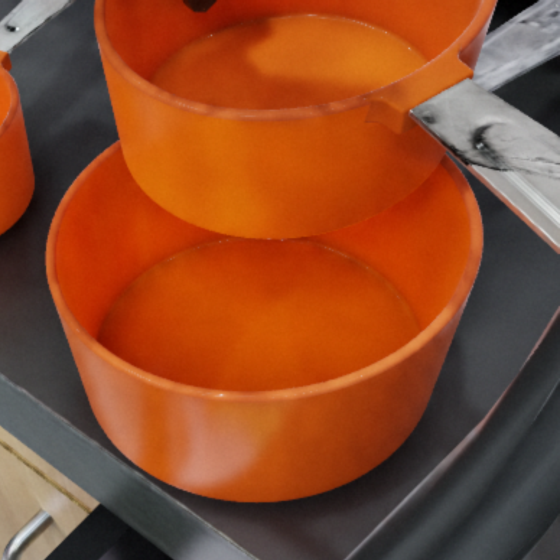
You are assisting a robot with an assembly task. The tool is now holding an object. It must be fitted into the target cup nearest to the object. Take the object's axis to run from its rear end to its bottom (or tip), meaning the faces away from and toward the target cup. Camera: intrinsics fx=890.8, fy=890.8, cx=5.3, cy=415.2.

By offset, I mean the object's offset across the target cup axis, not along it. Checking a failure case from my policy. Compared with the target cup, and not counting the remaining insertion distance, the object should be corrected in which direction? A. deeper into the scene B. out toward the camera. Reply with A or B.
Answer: B

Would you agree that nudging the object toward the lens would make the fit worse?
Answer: No

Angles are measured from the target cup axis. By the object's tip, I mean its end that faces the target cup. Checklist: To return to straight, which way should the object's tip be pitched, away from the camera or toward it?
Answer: The tip should be pitched 3.5° toward the camera.

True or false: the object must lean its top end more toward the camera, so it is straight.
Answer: False

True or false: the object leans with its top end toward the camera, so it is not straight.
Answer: True

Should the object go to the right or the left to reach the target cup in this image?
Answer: The left

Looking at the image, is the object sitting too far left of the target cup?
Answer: No

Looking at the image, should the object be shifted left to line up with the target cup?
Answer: Yes
